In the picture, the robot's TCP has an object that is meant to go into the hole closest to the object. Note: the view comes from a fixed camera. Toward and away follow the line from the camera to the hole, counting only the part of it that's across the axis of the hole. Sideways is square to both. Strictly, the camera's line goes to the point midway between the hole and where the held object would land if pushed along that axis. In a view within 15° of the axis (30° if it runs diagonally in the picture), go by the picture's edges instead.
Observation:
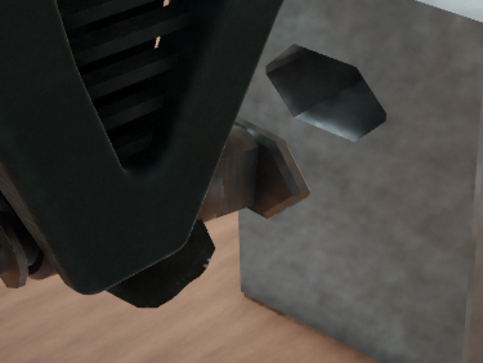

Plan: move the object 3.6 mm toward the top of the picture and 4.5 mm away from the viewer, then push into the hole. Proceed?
No. Swing the object's tail end 10° toward the bottom of the picture, pivoting on its leading end. Then make that move, and push it straight in.
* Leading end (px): (254, 161)
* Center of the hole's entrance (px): (324, 92)
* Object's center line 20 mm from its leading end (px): (127, 201)
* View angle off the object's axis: 50°
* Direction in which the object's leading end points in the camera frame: [0.59, -0.19, 0.78]
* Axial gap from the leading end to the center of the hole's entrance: 20.9 mm
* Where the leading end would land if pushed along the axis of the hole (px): (355, 103)
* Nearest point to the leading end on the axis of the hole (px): (222, 148)
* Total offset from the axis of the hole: 5.8 mm
